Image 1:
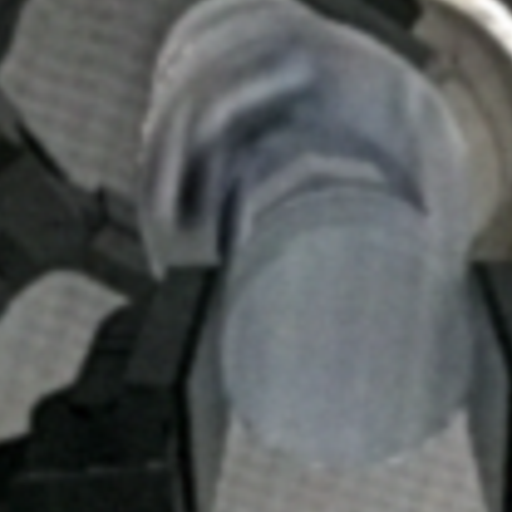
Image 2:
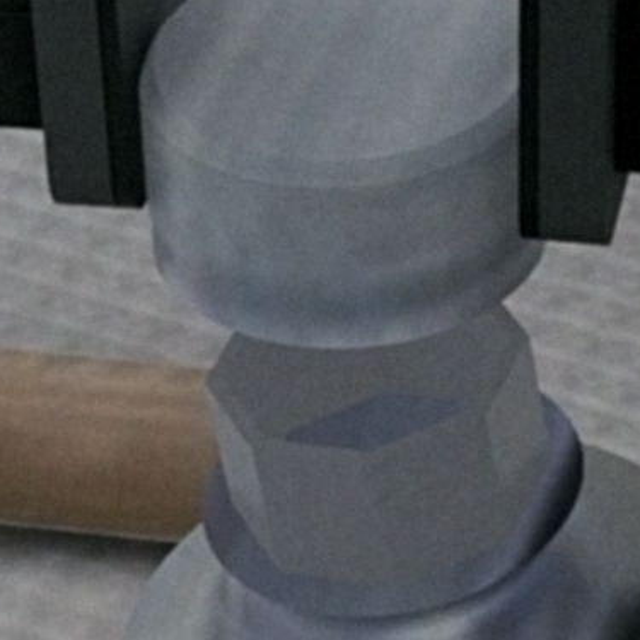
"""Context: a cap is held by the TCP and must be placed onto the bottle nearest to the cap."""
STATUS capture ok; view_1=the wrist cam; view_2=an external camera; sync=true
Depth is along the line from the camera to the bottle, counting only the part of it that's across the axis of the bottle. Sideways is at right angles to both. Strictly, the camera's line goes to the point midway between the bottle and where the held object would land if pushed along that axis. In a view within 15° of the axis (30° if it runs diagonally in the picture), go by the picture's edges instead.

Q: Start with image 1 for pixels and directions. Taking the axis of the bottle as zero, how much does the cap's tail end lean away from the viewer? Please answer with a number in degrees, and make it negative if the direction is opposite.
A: 0.9
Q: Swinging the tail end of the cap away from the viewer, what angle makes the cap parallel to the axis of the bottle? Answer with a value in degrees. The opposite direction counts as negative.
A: -0.9
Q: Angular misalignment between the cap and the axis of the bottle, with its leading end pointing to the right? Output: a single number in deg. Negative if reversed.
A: 7.1
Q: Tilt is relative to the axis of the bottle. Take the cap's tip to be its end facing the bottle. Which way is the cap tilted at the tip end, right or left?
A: Right
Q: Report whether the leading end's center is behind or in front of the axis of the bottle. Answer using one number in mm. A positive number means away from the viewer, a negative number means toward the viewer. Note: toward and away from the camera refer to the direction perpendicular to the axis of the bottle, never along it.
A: 2.4
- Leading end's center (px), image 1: (345, 306)
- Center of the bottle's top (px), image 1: (334, 263)
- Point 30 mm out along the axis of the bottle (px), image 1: (365, 334)
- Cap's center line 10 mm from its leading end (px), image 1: (346, 336)
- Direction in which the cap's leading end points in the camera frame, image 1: [0.02, -0.36, 0.93]
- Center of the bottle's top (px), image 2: (366, 358)
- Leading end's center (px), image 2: (349, 228)
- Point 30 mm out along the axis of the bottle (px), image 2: (304, 56)
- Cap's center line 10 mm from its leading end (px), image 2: (344, 123)
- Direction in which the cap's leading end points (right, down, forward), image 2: [0.10, 0.77, 0.63]
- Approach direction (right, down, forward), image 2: [0.22, 0.74, 0.64]
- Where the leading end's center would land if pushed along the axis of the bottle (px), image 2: (371, 338)
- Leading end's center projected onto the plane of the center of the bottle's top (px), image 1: (335, 281)
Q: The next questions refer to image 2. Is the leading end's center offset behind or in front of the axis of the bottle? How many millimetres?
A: Behind, 2.5 mm
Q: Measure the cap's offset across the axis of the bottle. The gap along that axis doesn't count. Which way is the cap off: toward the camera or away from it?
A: Away from the camera, 2.5 mm.
